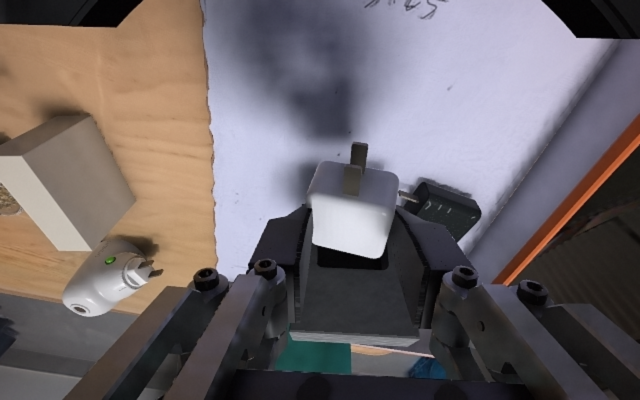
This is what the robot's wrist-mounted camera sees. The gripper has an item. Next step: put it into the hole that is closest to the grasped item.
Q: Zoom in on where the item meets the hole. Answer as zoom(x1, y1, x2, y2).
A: zoom(230, 110, 420, 300)
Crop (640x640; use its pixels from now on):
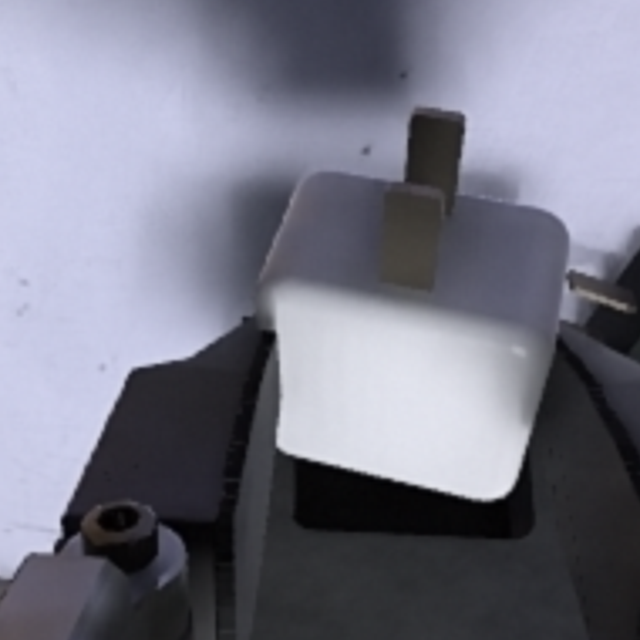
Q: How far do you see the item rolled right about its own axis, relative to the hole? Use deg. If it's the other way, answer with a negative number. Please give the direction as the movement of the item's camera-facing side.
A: -13.1
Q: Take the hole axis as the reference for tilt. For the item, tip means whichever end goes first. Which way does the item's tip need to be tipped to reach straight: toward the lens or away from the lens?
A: Away from the lens, by 4.8°.
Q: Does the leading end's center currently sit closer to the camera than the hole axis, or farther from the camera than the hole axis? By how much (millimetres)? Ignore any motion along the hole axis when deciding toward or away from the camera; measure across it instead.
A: 0.1 mm farther
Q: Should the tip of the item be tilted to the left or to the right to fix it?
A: The tip should be tilted to the left.
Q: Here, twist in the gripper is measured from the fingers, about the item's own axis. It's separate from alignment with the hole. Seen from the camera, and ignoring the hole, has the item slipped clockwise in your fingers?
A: Yes
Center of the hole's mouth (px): (411, 459)
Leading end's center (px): (399, 418)
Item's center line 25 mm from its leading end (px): (410, 312)
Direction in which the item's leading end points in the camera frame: [0.02, 0.63, 0.78]
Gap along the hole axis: 12.4 mm
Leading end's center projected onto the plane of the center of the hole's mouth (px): (393, 455)
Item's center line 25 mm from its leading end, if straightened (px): (415, 326)
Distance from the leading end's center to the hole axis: 3.0 mm
